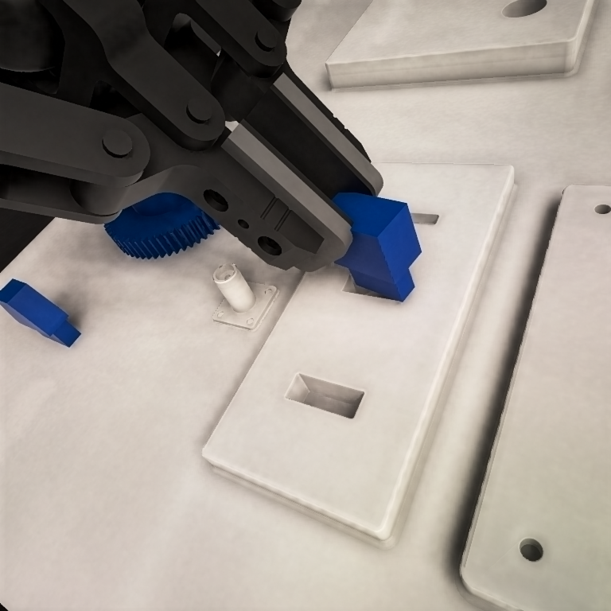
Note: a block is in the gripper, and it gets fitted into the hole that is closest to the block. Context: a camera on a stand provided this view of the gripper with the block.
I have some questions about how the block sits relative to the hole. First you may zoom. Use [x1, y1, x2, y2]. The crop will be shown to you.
[300, 180, 480, 360]
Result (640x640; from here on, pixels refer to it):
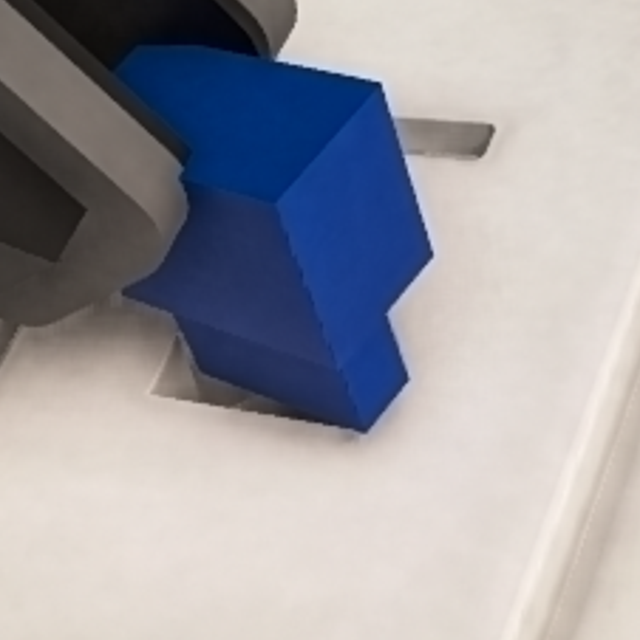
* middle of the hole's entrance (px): (273, 363)
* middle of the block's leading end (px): (308, 367)
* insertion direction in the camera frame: [0.31, 0.62, 0.72]
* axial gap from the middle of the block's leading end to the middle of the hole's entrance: 1.2 mm
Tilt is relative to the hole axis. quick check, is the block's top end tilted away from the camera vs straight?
yes
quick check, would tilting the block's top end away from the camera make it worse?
yes
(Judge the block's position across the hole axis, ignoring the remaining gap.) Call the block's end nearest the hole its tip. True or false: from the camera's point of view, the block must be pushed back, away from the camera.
True
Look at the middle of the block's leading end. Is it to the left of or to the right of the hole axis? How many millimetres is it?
right, 2.6 mm
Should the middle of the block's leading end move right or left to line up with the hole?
left
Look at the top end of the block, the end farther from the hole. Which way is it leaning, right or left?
Left
